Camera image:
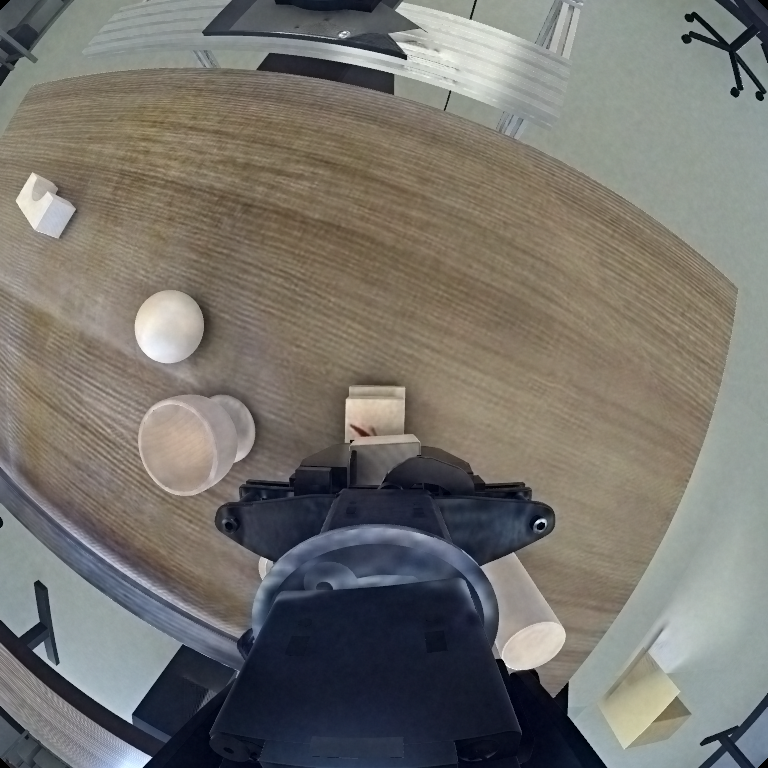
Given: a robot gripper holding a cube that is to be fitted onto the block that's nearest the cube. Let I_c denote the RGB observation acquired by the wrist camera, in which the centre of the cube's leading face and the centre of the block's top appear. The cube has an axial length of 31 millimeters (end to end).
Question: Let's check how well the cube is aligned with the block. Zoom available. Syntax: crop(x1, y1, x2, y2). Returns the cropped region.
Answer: crop(260, 350, 490, 580)
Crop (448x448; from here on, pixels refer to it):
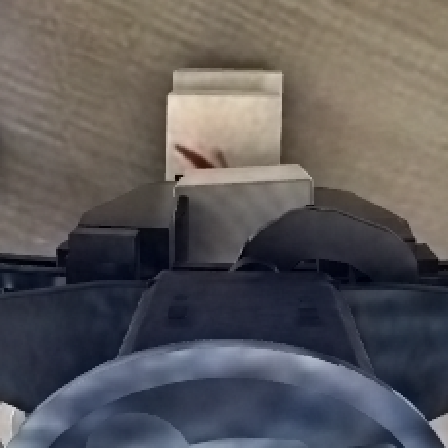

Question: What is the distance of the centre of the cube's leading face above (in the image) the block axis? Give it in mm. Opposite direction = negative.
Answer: -2.3

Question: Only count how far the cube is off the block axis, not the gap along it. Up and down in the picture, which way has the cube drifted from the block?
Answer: Down

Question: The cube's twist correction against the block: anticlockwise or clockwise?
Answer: The twist correction is clockwise.

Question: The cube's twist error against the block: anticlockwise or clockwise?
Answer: The twist error is anticlockwise.

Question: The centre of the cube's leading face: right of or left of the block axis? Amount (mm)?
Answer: Right, 5.4 mm

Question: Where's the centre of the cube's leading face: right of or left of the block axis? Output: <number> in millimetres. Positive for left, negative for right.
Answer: -5.4

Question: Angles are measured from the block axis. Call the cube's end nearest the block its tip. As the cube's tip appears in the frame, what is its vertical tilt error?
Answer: Tip tilted down
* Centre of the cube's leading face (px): (242, 224)
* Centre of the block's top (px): (221, 212)
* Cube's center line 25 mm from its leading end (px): (241, 246)
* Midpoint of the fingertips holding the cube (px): (244, 233)
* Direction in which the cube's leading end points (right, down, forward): [0.01, 0.04, 1.00]

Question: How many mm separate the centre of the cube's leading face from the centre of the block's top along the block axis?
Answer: Can't tell exactly when looking along the axis: probably 0 to 11 mm. A look from the side would settle it.
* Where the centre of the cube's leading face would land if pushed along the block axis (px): (242, 221)
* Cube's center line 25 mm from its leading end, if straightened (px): (241, 255)
